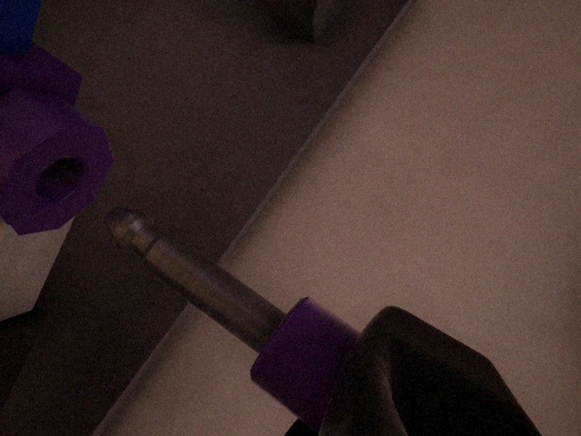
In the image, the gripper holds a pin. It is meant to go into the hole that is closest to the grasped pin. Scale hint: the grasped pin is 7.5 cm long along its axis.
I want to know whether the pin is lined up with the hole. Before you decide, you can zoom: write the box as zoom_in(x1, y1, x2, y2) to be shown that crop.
zoom_in(30, 80, 270, 320)
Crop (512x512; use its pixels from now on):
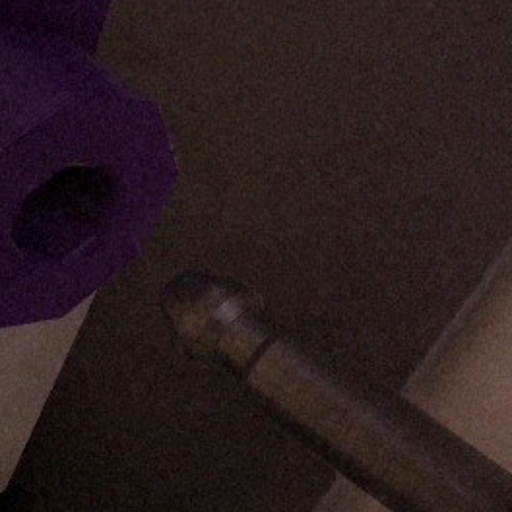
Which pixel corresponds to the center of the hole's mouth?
(66, 216)
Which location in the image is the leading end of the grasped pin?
(175, 289)
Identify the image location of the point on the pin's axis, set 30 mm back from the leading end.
(450, 492)
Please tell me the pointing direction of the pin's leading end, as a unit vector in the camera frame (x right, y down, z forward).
[-0.82, -0.54, 0.20]
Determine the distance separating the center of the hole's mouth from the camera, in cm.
9.0 cm
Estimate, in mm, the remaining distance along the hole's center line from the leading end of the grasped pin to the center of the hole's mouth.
8.2 mm
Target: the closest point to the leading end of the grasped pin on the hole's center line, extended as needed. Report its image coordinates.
(141, 270)
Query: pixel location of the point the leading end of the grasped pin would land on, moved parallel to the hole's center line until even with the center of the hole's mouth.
(104, 238)
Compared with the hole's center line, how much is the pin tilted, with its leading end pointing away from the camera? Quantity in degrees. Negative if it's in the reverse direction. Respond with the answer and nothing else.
+2
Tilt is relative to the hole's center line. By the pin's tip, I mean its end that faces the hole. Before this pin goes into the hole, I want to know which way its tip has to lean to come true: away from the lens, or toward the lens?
Toward the lens
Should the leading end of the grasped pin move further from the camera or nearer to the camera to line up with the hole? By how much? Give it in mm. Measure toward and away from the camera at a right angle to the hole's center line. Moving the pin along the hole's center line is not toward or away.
Nearer, 6.2 mm
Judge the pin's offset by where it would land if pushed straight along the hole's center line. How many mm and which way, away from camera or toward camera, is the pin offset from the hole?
6.2 mm away from the camera.
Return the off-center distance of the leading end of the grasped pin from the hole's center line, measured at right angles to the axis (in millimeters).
6.2 mm
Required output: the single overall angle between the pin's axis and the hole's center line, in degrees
2°
